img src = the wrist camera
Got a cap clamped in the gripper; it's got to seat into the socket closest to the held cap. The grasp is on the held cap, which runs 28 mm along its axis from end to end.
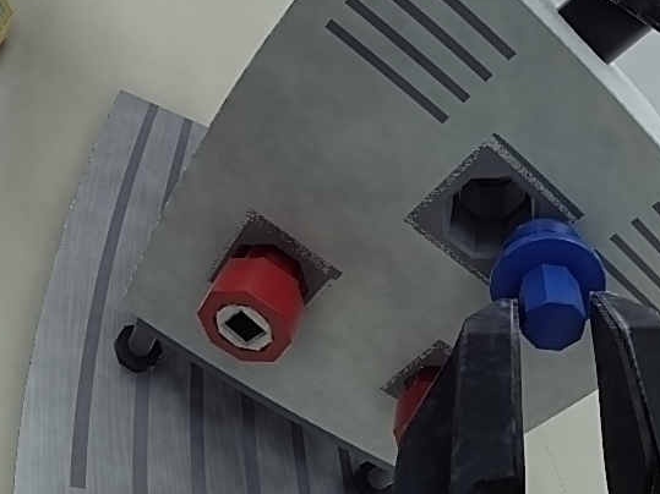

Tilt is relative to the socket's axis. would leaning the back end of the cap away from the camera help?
yes

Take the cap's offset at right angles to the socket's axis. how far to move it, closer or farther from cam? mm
closer, 8.0 mm

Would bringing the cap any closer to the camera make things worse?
No

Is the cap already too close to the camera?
No

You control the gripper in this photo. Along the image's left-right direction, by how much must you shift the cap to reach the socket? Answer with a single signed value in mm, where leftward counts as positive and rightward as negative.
+11.0 mm

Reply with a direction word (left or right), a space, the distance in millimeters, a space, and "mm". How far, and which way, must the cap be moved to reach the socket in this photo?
left 11.0 mm
